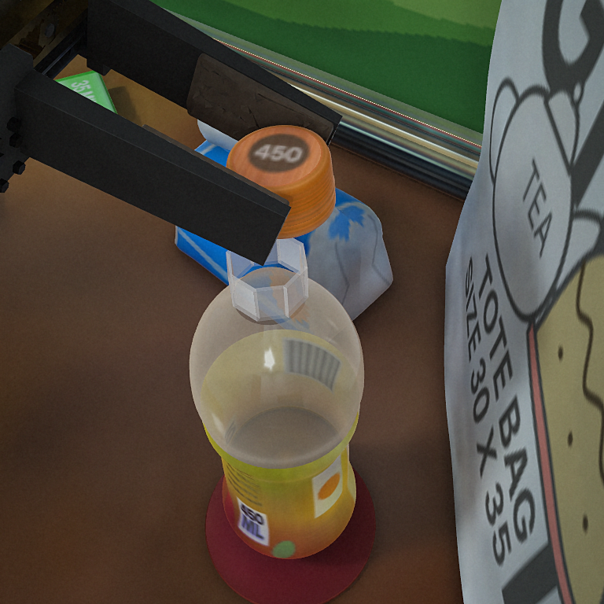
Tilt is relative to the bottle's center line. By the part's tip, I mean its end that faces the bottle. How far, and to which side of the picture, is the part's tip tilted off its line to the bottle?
4° to the right

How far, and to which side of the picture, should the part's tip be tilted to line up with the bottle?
4° to the left

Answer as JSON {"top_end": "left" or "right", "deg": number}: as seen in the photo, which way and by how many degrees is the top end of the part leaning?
{"top_end": "left", "deg": 4}

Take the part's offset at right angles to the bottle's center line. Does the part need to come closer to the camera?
Yes.

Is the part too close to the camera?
No.

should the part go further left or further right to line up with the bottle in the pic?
further left

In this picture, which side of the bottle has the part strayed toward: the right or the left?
It has strayed toward the right.

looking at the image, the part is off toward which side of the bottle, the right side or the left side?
the right side
